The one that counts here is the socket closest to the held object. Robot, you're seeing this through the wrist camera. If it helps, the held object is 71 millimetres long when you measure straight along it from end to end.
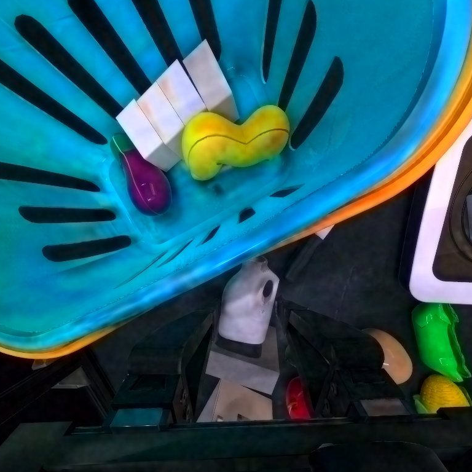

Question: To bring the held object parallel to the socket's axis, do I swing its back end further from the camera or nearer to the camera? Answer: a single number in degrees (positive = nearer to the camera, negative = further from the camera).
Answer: -13.1
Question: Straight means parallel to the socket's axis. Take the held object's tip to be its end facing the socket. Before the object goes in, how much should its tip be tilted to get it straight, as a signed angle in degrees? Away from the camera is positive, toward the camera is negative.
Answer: -13.1°
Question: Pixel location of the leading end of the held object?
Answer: [242, 330]
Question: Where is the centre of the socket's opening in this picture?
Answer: [239, 342]
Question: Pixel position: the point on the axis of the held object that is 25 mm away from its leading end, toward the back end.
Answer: [246, 308]
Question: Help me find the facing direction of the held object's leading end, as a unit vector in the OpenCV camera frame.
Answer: [-0.15, 0.88, 0.46]
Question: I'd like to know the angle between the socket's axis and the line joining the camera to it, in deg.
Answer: 56.8
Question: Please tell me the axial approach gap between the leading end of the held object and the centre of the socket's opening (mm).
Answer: 13
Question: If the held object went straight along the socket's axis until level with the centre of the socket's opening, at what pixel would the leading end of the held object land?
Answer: [238, 342]
